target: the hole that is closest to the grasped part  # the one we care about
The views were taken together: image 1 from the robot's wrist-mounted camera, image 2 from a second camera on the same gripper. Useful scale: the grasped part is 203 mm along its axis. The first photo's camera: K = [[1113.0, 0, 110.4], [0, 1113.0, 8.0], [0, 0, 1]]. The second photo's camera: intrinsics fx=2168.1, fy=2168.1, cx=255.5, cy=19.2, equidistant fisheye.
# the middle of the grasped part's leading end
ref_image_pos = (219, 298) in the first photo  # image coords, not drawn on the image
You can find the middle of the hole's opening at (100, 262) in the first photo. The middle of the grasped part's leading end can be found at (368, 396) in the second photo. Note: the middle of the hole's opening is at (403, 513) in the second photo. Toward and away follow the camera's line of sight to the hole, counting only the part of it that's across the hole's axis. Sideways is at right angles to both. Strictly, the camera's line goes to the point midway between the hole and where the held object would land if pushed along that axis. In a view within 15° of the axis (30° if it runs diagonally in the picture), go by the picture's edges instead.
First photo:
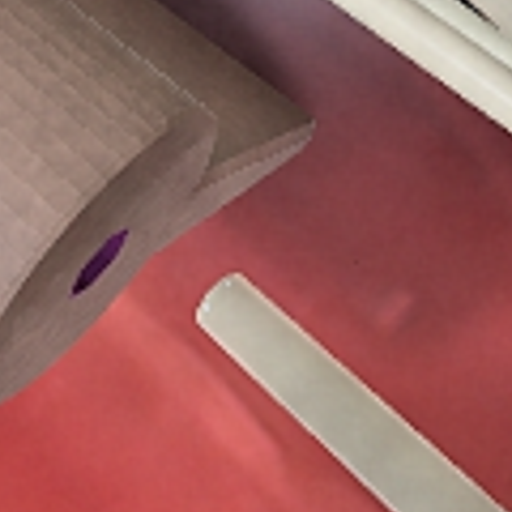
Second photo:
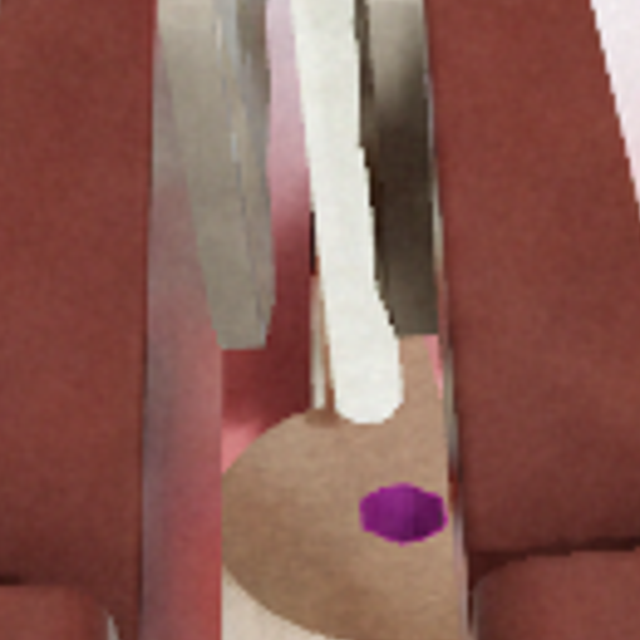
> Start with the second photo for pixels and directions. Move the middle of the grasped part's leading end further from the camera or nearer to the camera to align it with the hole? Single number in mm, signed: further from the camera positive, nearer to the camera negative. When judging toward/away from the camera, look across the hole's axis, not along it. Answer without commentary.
-3.4
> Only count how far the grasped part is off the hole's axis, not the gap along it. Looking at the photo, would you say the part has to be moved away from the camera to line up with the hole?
No
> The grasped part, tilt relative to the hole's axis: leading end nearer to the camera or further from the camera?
Further
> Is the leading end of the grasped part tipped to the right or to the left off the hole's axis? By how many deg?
Right, 3°
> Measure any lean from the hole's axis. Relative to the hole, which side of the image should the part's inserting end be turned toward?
Left
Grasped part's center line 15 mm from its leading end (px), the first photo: (369, 438)
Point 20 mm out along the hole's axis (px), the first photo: (306, 442)
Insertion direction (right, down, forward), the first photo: [-0.75, -0.57, 0.35]
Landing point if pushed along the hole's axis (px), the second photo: (367, 484)
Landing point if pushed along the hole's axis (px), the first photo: (135, 228)
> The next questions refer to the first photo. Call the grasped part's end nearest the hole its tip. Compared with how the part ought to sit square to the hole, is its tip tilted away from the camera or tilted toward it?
Away from the camera
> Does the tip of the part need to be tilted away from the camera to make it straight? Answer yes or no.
no
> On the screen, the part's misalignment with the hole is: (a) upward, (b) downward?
(a) upward
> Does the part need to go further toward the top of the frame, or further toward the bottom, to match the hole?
Further toward the bottom
